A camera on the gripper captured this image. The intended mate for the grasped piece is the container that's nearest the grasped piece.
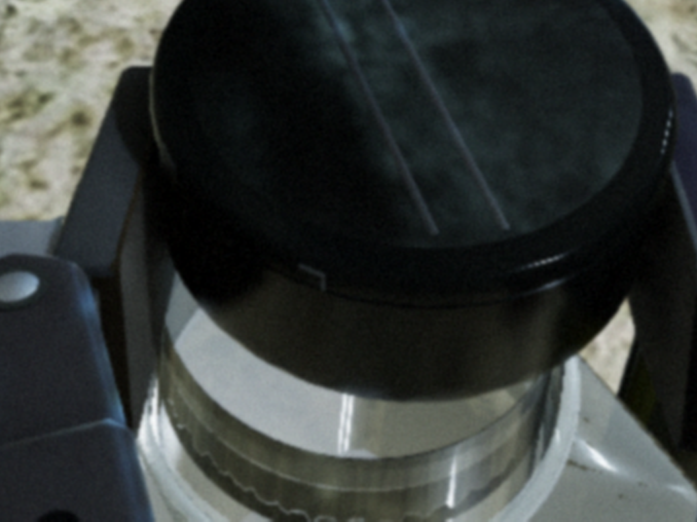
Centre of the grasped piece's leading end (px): x=402, y=187
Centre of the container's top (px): x=361, y=271
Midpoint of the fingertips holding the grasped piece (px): x=402, y=126
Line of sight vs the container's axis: 38°
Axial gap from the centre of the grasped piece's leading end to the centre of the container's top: 9 mm
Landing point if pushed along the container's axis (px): x=397, y=237
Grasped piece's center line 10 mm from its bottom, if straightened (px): x=409, y=125
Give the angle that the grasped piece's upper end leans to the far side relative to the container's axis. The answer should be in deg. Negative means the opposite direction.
-1
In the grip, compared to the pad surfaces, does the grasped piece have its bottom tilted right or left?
Left
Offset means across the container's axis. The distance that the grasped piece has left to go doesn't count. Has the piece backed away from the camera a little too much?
Yes
